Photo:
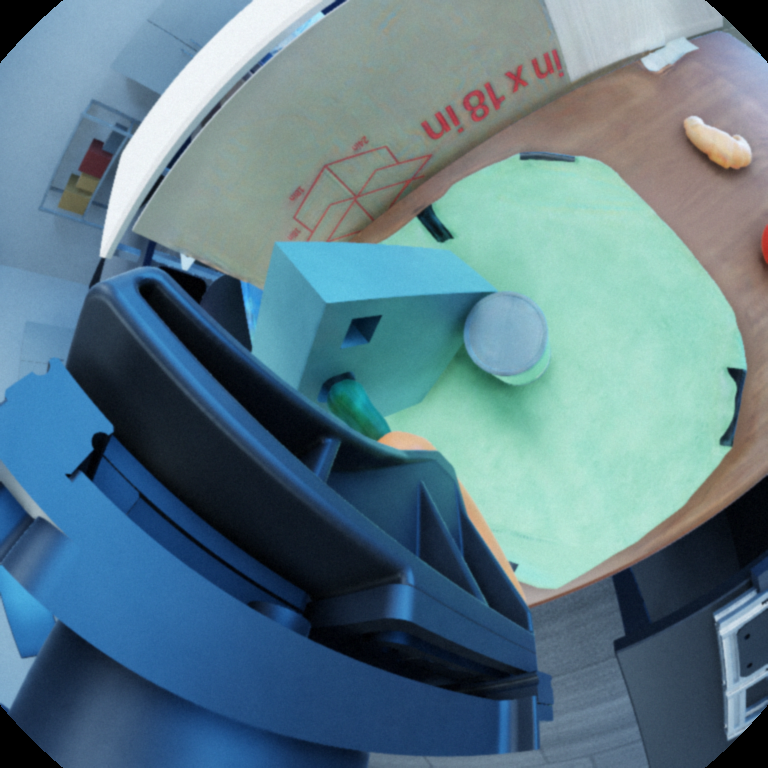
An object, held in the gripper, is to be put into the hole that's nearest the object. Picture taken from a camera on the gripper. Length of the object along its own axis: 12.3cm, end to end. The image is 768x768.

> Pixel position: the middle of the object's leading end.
[336, 386]
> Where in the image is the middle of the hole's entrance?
[336, 387]
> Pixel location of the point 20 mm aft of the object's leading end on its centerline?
[365, 422]
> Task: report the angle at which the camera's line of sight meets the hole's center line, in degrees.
63°
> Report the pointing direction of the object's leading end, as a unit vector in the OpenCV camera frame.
[-0.63, -0.72, 0.29]
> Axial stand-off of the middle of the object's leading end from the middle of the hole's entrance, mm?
3.2 mm
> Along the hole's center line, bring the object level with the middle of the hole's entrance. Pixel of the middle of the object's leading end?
[332, 381]
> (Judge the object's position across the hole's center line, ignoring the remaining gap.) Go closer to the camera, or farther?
Farther.
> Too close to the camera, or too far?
Too close.
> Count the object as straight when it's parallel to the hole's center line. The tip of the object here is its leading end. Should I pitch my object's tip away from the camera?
Yes.
